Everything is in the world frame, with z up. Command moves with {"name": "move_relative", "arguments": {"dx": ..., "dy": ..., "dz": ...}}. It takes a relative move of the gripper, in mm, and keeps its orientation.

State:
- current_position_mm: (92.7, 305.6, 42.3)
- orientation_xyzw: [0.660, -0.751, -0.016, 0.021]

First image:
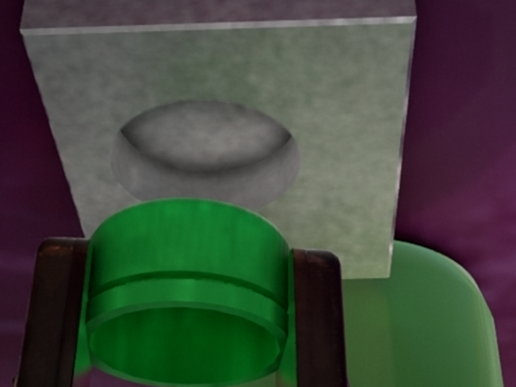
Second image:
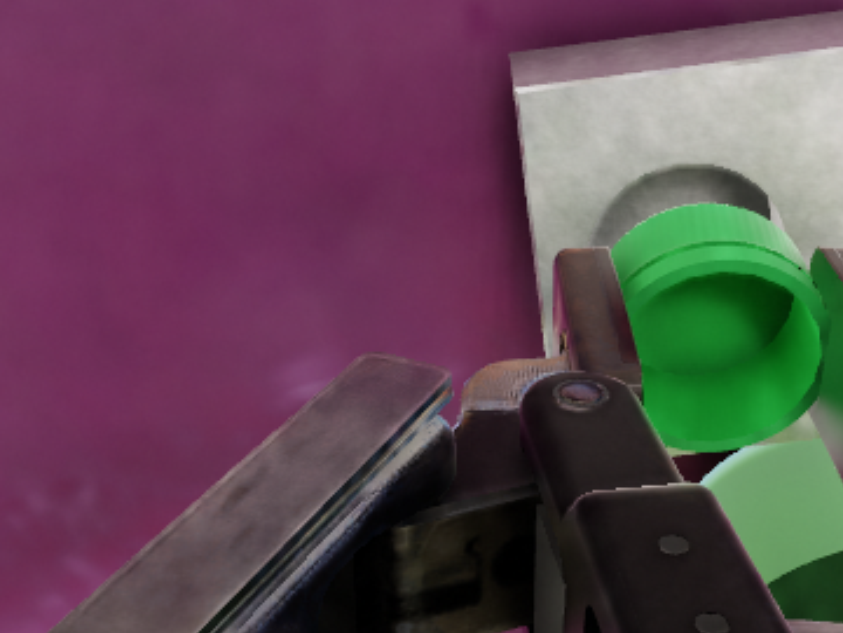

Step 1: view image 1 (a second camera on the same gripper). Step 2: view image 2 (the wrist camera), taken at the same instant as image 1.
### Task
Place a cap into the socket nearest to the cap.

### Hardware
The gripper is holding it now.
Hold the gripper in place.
{"name": "move_relative", "arguments": {"dx": 0.0, "dy": 0.0, "dz": 0.0}}
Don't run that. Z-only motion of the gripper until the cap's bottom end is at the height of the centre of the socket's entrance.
{"name": "move_relative", "arguments": {"dx": 0.0, "dy": 0.0, "dz": -18.2}}
